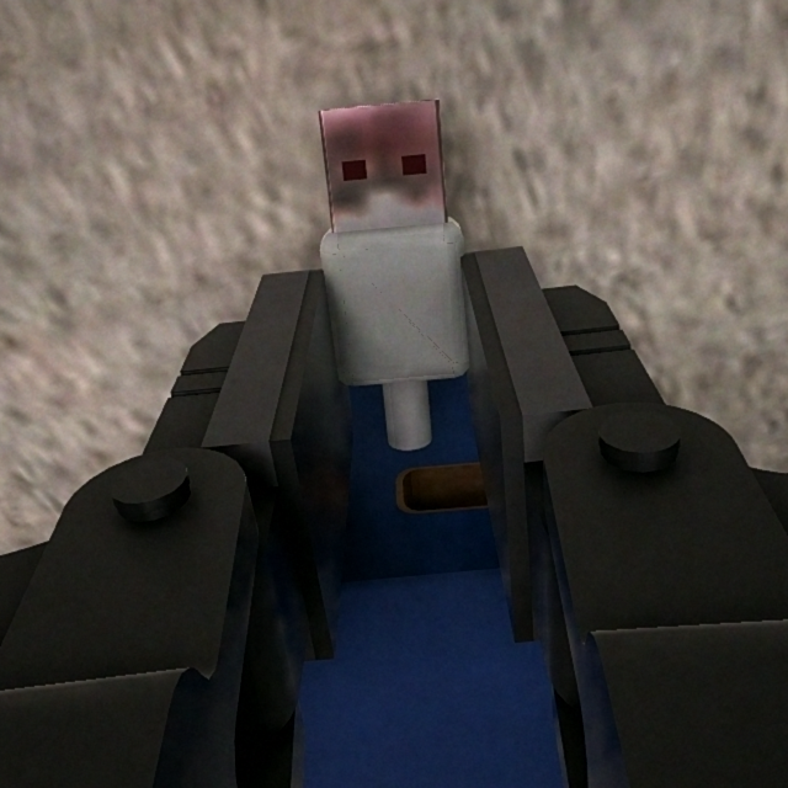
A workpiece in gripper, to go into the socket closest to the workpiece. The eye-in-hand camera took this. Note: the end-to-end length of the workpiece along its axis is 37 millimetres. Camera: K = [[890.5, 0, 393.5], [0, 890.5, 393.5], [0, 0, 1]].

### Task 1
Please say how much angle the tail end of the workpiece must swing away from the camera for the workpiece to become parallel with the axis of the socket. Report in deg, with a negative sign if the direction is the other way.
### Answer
-13

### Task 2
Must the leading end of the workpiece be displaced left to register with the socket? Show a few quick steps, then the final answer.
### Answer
Leading end at (410, 443), socket at (471, 485)
Gap along the axis ≈ 5.4 mm
Pushed straight in, it lands at (414, 480)
Its miss has a component of 56.3 px left
Scale that way ≈ 8.61 px/mm
Offset = 56.3 / 8.61 = 6.5 mm
Final answer: no

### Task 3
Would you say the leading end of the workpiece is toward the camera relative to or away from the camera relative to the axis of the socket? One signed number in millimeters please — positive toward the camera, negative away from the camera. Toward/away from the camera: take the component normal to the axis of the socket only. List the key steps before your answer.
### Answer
Leading end at (410, 443), socket at (471, 485)
Gap along the axis ≈ 5.4 mm
Pushed straight in, it lands at (414, 480)
Its miss has a component of 8.7 px away from the camera
Scale that way ≈ 5.31 px/mm
Offset = 8.7 / 5.31 = 1.6 mm
Final answer: -1.6
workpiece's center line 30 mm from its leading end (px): (385, 174)
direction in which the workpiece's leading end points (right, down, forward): [0.09, 0.94, 0.33]
